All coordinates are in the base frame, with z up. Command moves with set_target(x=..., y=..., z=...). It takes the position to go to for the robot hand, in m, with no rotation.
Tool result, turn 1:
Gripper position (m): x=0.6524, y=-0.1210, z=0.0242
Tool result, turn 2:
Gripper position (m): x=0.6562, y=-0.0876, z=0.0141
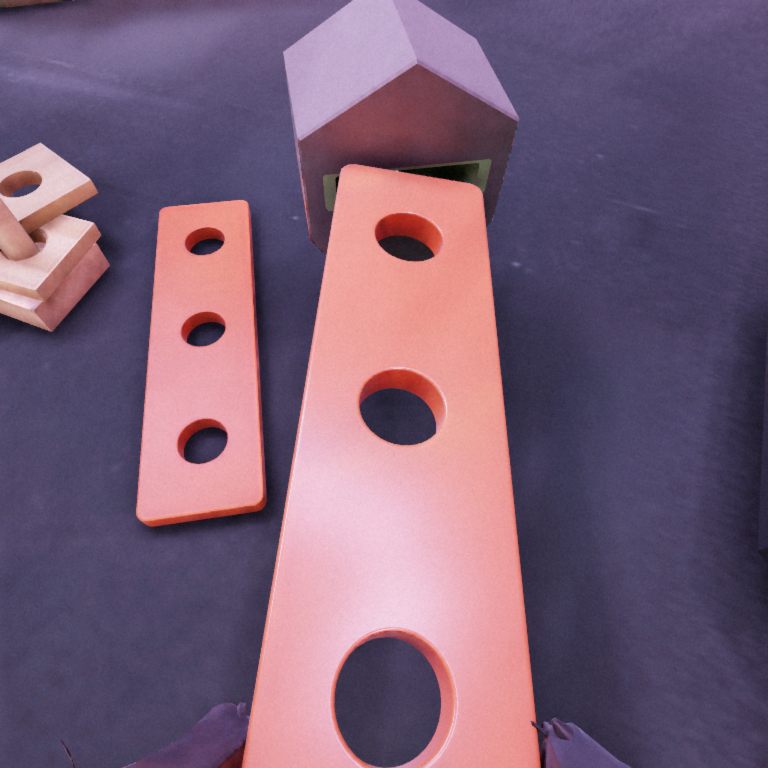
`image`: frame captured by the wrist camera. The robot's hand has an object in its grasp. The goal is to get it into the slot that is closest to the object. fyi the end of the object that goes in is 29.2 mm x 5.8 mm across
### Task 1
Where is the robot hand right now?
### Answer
x=0.6562, y=-0.0876, z=0.0141

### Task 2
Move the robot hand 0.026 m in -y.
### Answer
set_target(x=0.6562, y=-0.1136, z=0.0141)

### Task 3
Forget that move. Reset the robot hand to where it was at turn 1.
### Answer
set_target(x=0.6524, y=-0.1210, z=0.0242)
